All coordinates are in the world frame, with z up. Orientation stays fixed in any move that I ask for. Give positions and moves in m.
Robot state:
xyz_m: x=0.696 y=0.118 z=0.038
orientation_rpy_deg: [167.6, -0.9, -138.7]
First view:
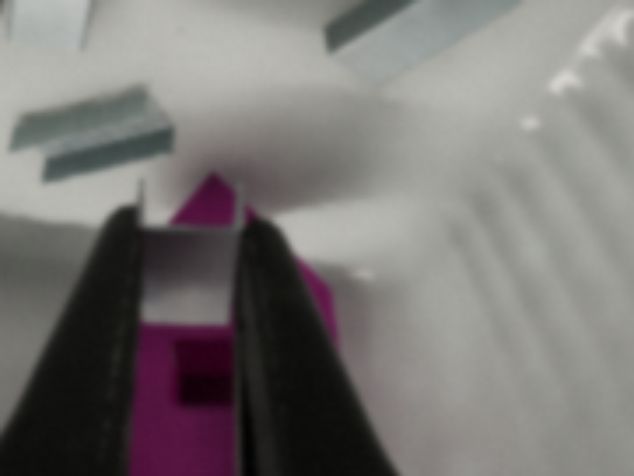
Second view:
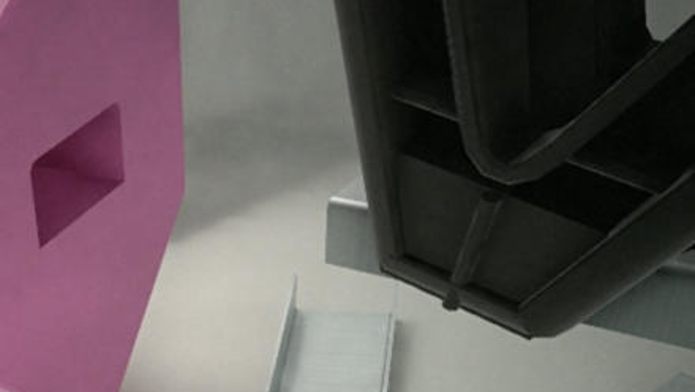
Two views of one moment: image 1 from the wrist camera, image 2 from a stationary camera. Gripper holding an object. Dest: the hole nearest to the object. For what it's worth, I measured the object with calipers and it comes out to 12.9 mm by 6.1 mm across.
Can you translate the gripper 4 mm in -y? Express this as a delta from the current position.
x=0.000 y=-0.004 z=0.000
